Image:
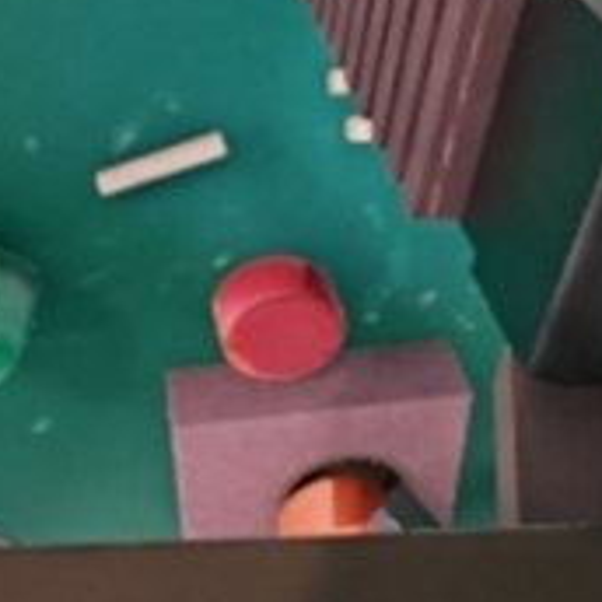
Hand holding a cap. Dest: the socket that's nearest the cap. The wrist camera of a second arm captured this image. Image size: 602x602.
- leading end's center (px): (332, 511)
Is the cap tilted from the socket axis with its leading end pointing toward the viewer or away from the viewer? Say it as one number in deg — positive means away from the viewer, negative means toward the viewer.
1
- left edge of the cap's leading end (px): (278, 527)
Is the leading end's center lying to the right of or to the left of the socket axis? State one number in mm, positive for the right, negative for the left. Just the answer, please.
-4.6
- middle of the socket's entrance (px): (345, 495)
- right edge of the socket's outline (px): (404, 482)
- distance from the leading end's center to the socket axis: 4.9 mm
